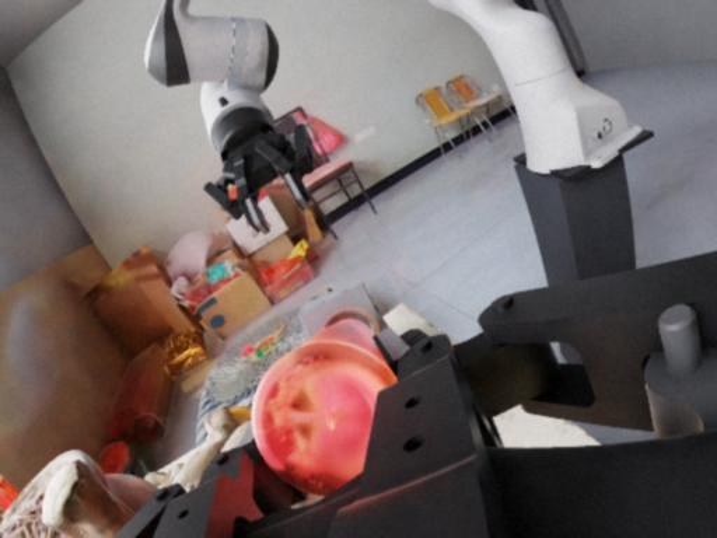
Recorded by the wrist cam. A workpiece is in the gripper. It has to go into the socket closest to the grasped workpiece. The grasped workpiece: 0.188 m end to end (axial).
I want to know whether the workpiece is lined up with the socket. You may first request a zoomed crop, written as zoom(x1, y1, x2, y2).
zoom(240, 270, 440, 470)
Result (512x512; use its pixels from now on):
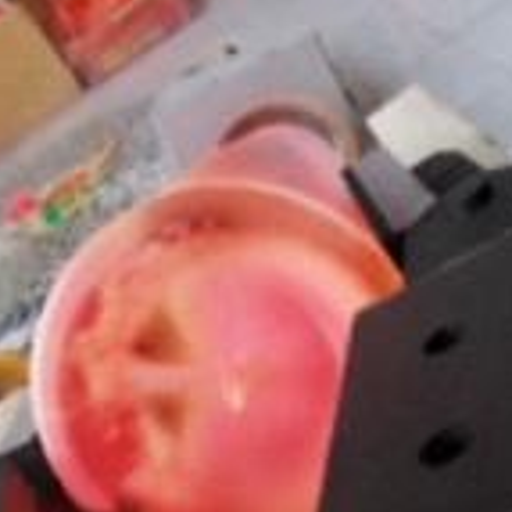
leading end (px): [282, 187]
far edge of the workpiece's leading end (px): [293, 248]
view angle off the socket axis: 15°
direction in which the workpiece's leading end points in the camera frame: [0.00, 0.12, 0.99]
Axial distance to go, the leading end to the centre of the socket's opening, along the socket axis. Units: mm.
Unclear at this size: probably 6 to 34 mm. A closer look would settle it.
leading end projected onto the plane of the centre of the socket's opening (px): [281, 178]
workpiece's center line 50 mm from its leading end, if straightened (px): [292, 244]
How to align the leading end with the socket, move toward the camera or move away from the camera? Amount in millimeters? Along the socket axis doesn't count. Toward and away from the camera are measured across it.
toward, 4 mm
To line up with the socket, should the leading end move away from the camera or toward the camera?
toward
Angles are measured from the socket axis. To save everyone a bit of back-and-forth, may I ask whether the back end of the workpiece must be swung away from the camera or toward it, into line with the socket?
Away
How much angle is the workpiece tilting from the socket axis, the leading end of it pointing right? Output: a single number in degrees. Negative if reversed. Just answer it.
2
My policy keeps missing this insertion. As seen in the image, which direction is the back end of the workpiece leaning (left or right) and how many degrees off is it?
Left, 2 degrees
